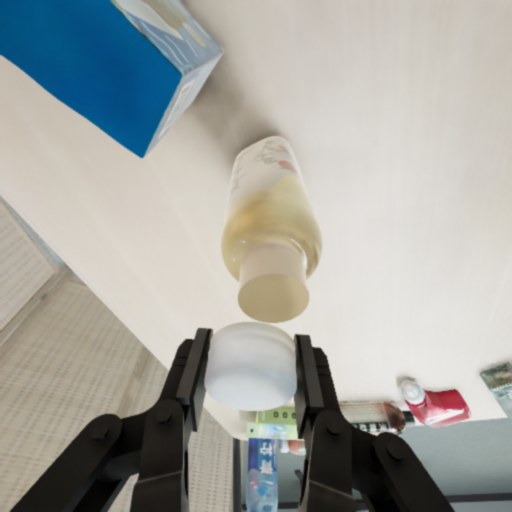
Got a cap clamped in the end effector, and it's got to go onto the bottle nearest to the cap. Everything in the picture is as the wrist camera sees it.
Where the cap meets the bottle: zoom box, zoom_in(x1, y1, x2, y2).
zoom_in(160, 220, 380, 440)
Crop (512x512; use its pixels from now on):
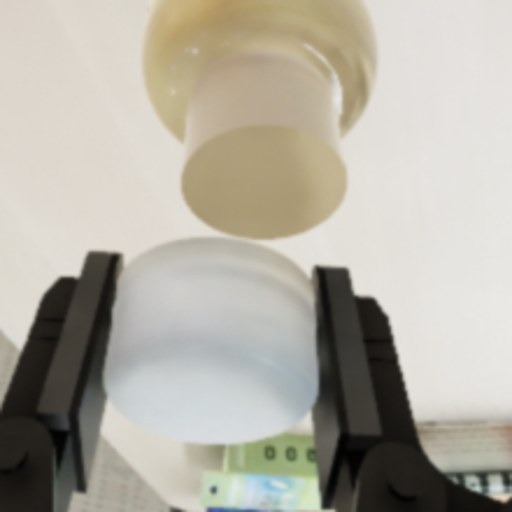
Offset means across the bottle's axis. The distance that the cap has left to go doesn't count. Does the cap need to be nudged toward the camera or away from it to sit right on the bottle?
Toward it
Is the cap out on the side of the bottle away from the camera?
Yes
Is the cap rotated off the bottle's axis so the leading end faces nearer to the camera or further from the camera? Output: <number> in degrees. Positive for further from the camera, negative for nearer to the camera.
-0.5
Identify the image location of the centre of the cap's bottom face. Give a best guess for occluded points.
(215, 298)
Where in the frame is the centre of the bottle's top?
(263, 187)
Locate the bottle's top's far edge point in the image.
(262, 240)
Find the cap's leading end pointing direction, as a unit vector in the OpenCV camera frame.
[0.03, -0.62, 0.78]
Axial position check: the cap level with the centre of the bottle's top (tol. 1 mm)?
No
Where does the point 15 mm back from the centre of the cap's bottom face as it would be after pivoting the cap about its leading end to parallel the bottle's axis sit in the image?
(212, 369)
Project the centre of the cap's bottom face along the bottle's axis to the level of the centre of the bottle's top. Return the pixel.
(217, 234)
